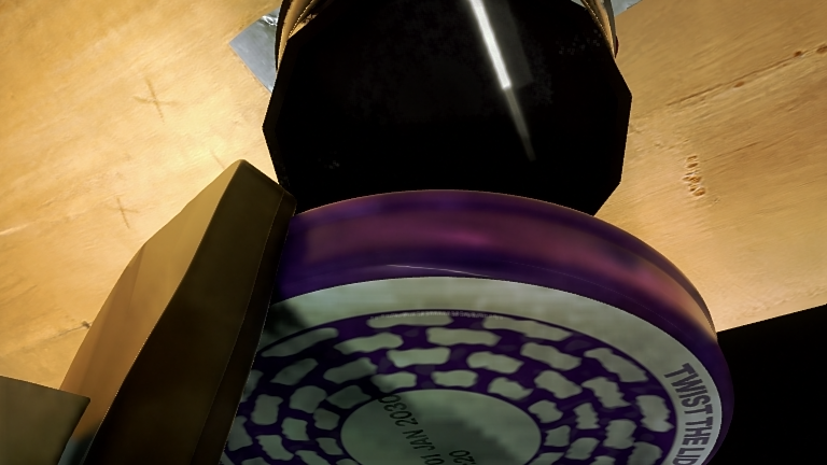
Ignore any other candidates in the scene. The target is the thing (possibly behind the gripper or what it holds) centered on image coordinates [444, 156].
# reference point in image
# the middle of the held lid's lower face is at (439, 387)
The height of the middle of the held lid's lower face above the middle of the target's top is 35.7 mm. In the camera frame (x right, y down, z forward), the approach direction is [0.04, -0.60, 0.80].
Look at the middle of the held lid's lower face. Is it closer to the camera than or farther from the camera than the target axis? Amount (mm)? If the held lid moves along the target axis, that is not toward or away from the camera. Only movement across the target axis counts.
14 mm farther
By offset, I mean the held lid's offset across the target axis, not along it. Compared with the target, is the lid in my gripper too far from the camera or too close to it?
It's too far from the camera.
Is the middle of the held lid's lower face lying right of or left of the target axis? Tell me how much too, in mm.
1 mm left
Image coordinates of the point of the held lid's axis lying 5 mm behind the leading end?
(439, 423)
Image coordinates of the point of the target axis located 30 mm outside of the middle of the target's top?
(446, 276)
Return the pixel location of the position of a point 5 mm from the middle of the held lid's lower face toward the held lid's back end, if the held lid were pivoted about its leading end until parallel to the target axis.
(439, 421)
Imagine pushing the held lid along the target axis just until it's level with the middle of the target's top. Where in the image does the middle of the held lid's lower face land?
(439, 225)
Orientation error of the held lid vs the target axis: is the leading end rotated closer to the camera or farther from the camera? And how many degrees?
6 degrees closer
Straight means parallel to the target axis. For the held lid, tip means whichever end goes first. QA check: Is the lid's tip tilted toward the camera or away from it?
The tip is tilted 6° toward the camera.
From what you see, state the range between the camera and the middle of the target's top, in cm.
9.2 cm
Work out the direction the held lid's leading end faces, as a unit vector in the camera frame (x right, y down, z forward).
[0.03, -0.68, 0.73]
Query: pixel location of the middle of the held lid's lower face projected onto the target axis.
(446, 310)
